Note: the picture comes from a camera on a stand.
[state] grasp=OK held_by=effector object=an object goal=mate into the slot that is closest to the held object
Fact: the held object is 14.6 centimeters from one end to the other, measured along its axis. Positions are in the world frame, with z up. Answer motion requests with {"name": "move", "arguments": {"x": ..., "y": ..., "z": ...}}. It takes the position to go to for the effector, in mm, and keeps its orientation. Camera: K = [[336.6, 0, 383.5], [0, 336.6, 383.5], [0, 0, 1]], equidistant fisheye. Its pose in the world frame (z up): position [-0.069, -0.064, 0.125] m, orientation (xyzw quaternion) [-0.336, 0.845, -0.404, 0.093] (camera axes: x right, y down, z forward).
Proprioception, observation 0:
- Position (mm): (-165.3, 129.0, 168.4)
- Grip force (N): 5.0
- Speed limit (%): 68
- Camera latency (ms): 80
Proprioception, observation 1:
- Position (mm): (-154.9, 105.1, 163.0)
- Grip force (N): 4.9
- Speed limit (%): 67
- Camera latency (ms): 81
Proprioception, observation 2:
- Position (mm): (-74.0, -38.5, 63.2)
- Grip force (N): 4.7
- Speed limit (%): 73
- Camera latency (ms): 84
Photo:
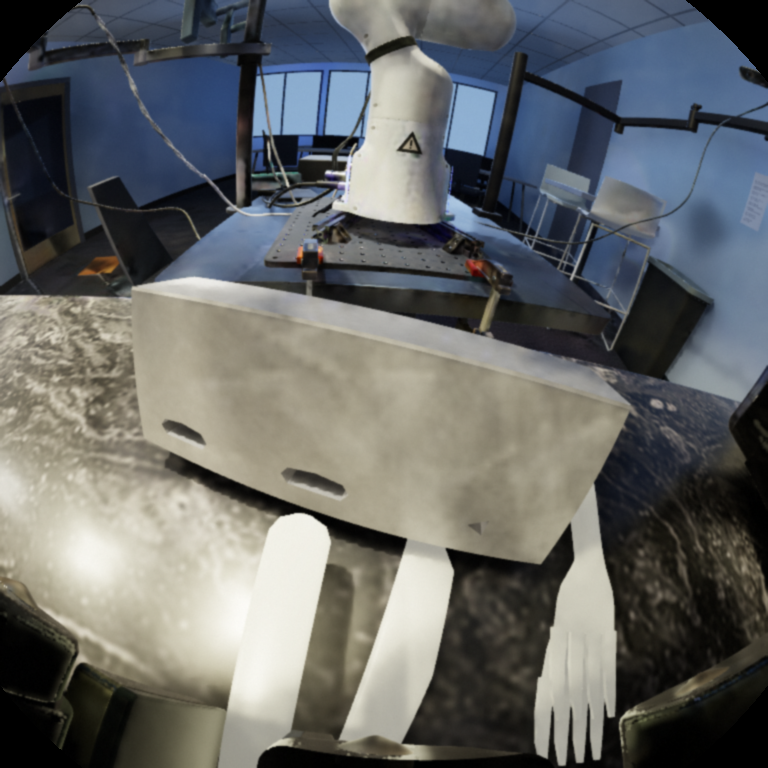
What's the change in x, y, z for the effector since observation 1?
(80.9, -143.6, -99.8)
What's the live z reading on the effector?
63.2
